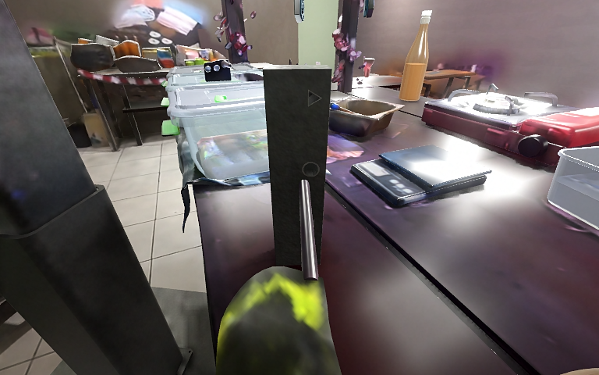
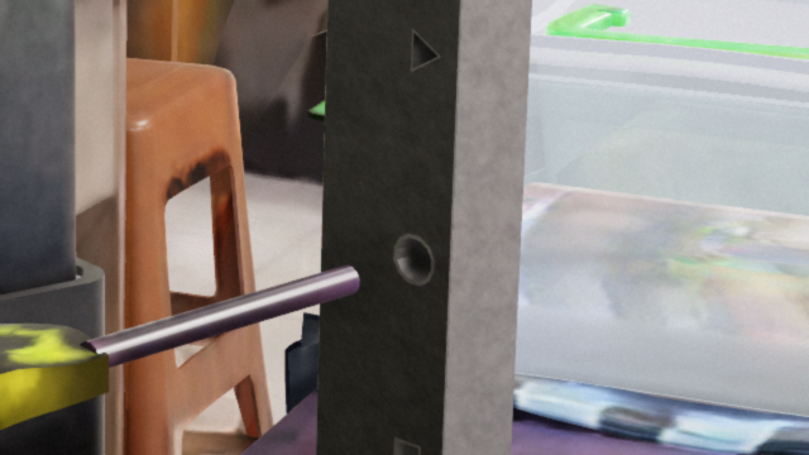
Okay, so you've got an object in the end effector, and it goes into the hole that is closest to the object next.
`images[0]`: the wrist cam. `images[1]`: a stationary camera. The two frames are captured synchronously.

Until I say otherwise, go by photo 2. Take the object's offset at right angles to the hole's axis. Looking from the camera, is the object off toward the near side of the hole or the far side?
Far side

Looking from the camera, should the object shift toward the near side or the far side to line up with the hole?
Near side

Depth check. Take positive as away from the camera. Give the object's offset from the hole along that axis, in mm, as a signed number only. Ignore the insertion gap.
+7.4
